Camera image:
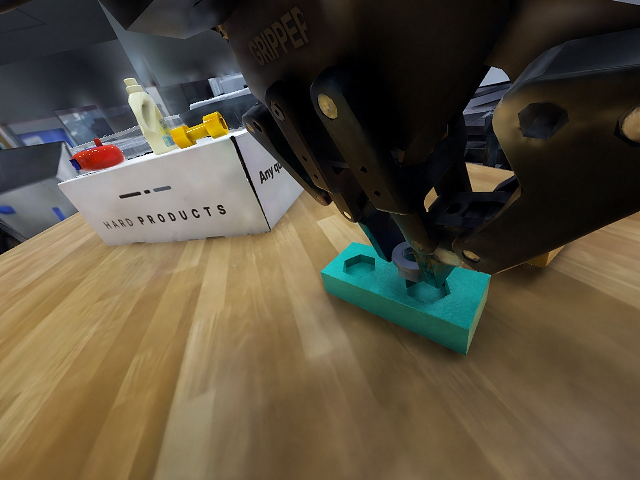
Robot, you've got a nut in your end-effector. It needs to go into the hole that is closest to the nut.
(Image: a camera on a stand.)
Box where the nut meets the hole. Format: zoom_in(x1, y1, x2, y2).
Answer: zoom_in(370, 230, 470, 330)
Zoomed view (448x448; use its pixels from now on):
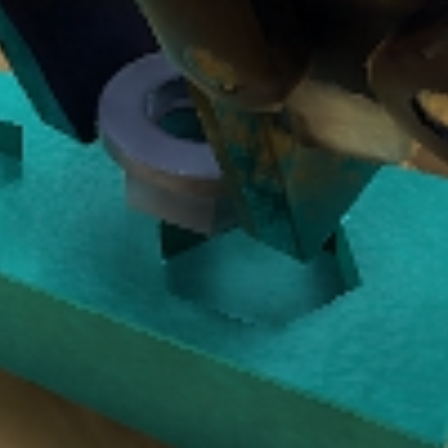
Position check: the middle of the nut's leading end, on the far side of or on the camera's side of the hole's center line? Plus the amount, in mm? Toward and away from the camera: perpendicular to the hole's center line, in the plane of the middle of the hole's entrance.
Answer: far side, 5.2 mm
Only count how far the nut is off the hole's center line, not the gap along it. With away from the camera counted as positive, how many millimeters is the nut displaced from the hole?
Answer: 5.2 mm
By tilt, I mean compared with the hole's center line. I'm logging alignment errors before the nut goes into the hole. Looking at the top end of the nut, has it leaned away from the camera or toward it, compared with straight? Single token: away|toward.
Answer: toward
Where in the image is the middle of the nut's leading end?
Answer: (199, 176)
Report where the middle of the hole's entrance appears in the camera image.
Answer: (255, 253)
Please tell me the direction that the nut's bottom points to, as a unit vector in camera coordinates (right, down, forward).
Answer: [0.23, 0.79, 0.57]
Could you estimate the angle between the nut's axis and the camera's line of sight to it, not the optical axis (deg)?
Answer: 46°
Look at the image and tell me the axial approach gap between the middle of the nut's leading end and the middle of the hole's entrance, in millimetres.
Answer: 7.8 mm
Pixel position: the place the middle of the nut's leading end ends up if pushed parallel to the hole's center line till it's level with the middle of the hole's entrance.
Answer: (201, 222)
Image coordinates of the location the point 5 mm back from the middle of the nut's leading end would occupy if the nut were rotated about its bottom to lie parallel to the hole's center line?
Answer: (198, 146)
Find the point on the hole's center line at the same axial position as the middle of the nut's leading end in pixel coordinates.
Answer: (254, 206)
